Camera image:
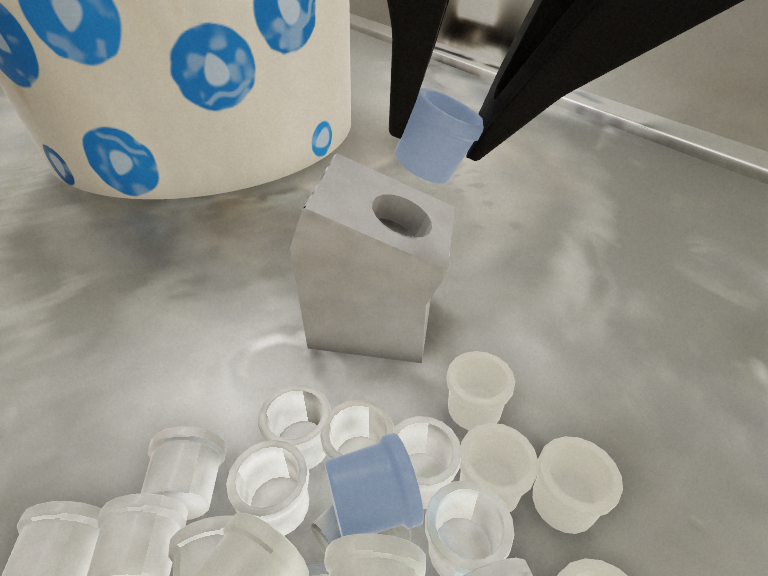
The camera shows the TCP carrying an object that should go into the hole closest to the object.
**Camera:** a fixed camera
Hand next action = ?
Tilt the object's tail end 5 degrees toward the camera, pivoting on its leading end. Move the object 1 mm right and 9 mm away from the camera. Then push it straight in.

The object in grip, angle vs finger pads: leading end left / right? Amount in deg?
left, 5 degrees

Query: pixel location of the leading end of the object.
[421, 166]

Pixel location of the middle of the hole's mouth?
[402, 215]

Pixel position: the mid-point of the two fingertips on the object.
[436, 135]

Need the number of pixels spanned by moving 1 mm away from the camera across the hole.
1.7

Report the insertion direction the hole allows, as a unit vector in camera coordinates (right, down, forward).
[-0.37, 0.66, 0.65]

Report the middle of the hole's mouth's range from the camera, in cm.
14.7 cm

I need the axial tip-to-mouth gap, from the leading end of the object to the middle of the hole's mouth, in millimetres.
22 mm

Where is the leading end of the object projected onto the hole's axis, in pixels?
[432, 156]

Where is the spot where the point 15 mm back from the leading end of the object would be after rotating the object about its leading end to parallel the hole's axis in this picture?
[447, 115]
